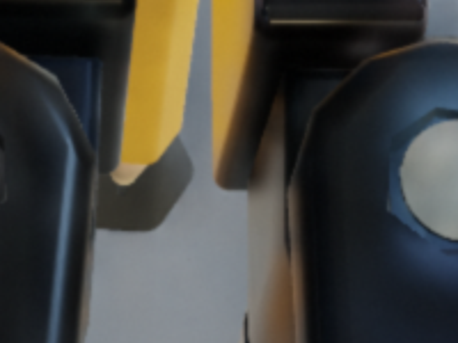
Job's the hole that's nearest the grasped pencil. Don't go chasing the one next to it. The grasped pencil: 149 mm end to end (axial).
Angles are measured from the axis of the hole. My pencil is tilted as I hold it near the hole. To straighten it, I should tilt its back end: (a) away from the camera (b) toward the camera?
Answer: b
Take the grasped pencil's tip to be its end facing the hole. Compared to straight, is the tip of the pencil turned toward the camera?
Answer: Yes
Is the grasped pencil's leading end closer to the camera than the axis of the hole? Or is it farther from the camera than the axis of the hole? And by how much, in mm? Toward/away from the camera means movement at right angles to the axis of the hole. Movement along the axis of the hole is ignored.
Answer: 2.9 mm closer
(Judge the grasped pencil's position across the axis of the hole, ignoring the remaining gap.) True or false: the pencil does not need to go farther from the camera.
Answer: False
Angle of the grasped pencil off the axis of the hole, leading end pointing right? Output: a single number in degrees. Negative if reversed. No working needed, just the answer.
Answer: 0
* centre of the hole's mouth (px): (122, 166)
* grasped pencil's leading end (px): (122, 193)
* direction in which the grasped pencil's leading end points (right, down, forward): [-0.13, 0.63, 0.77]
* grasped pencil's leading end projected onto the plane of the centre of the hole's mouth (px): (121, 200)
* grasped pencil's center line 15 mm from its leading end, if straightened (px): (130, 113)
